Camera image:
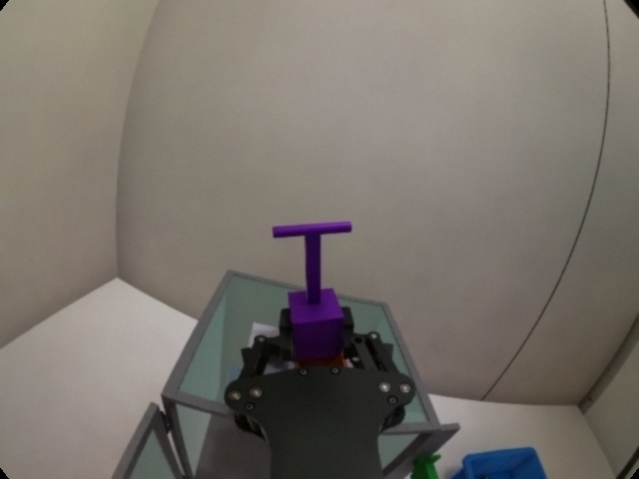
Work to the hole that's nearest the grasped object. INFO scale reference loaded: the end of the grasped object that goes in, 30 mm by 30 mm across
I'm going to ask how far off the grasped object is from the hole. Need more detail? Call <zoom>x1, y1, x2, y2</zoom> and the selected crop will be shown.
<zoom>210, 200, 470, 460</zoom>
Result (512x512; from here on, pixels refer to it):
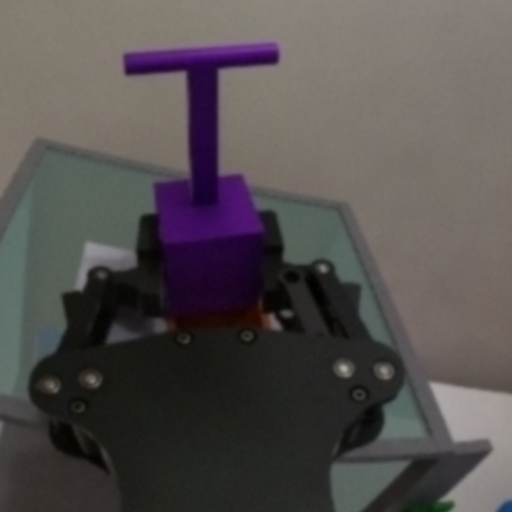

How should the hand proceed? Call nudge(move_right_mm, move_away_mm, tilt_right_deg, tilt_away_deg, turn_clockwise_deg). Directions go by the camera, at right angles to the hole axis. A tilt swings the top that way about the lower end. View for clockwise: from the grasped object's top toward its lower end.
nudge(7.6, -5.5, 13, 9, 8)

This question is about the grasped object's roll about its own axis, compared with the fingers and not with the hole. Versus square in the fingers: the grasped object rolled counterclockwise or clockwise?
counterclockwise

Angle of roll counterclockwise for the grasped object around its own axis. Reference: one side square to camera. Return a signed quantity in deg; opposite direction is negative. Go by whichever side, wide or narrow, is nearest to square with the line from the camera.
9
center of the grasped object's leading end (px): [206, 280]
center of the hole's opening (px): [219, 310]
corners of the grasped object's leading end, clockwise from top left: [159, 255], [239, 246], [259, 305], [169, 317]
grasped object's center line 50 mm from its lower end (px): [204, 163]
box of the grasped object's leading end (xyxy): [159, 246, 259, 317]
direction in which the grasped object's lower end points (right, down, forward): [0.00, 0.90, 0.43]
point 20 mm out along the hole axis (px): [235, 268]
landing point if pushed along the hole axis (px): [202, 293]
